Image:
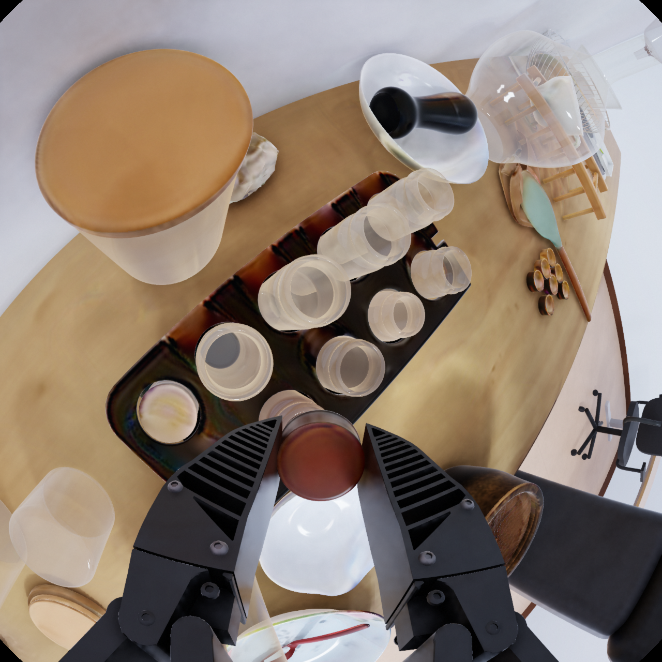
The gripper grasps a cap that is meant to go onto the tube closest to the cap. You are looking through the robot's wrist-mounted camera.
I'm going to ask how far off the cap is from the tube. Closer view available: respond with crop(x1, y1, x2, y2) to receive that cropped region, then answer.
crop(240, 370, 380, 510)
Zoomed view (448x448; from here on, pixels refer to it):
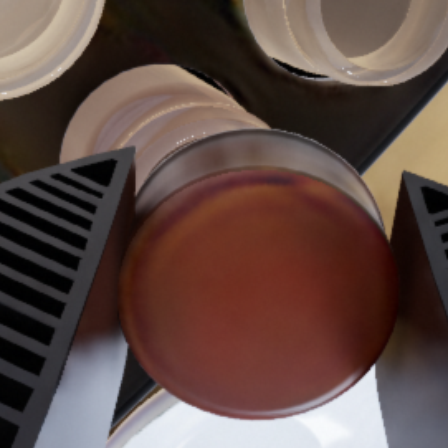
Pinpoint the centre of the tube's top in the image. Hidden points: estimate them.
(216, 216)
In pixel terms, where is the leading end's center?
(254, 252)
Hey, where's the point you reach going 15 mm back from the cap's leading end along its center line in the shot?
(258, 303)
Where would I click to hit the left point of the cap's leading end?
(121, 252)
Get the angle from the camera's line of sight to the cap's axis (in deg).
21°
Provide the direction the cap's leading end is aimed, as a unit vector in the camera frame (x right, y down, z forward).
[-0.07, 0.01, 1.00]
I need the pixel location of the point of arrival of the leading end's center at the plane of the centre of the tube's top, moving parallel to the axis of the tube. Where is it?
(218, 219)
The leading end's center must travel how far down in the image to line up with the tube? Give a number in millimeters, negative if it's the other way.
-0.4
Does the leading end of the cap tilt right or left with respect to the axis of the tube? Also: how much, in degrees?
Right, 19°
